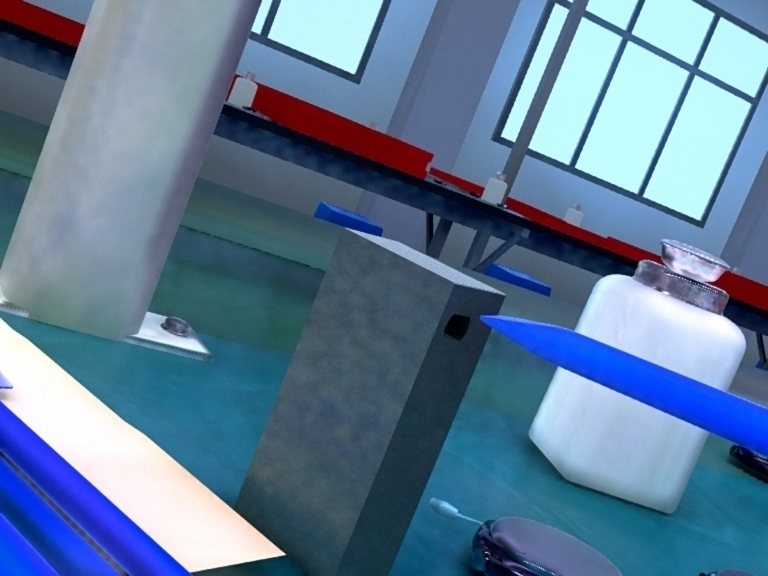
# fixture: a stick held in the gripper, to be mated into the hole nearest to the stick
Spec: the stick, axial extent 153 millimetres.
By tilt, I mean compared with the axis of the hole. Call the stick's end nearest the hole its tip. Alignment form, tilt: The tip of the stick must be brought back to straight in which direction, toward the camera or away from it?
The tip must be brought back 4° toward the camera.
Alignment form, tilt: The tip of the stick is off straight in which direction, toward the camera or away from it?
The tip is off straight by 4° away from the camera.
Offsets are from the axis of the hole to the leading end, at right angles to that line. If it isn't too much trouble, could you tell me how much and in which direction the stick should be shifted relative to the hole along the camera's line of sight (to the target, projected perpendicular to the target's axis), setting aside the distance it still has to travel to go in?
3 mm away from the camera
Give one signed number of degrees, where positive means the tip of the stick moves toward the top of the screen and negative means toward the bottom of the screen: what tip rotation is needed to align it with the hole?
4
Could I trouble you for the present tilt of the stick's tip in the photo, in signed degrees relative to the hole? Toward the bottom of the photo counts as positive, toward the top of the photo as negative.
+4°
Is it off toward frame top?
Yes
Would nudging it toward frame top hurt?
Yes
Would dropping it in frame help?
Yes
